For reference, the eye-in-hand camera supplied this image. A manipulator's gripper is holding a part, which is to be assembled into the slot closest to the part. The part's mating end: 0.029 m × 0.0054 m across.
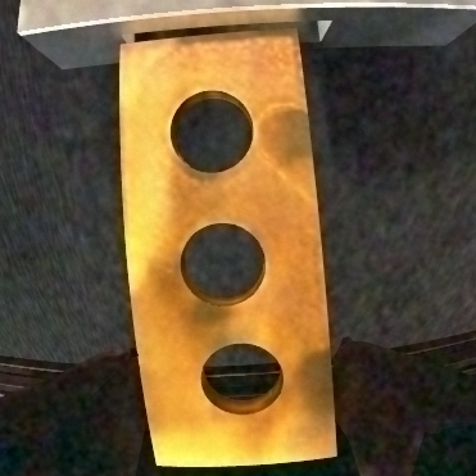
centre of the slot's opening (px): [227, 36]
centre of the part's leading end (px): [208, 39]
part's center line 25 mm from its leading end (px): [218, 194]
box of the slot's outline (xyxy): [121, 20, 332, 55]
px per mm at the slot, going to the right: 6.1
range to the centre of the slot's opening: 7.1 cm
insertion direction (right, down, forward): [-0.09, -0.99, 0.14]

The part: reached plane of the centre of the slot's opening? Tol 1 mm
yes
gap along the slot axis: 0.3 mm
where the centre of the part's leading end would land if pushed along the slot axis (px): [208, 37]
